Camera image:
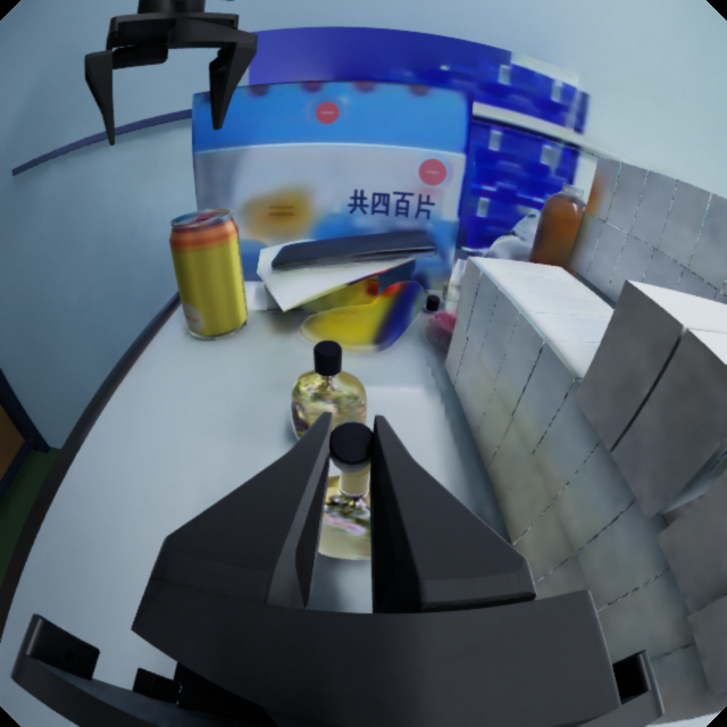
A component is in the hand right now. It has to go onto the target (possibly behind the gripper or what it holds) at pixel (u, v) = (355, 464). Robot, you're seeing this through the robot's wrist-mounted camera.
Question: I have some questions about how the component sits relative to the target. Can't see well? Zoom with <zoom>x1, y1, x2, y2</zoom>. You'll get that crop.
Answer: <zoom>280, 380, 400, 500</zoom>
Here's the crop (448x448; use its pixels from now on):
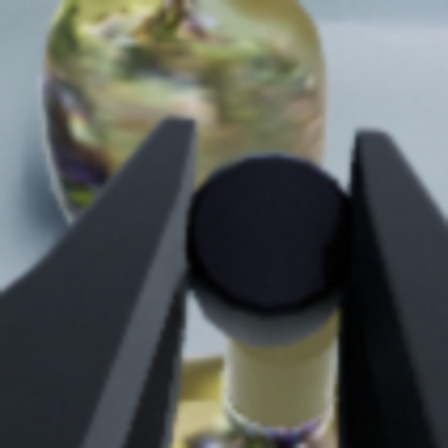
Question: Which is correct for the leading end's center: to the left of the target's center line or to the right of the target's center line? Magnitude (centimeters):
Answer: left, 0.17 cm
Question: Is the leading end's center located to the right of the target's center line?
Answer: no
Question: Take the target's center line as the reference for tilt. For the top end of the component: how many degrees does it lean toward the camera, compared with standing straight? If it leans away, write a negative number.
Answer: +24°
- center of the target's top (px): (283, 317)
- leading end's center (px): (268, 271)
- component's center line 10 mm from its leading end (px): (270, 242)
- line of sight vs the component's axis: 15°
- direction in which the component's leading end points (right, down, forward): [-0.05, 0.49, 0.87]
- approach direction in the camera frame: [-0.05, 0.80, 0.60]
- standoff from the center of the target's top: 0.67 cm
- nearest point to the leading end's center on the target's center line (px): (285, 275)
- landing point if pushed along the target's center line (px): (266, 312)
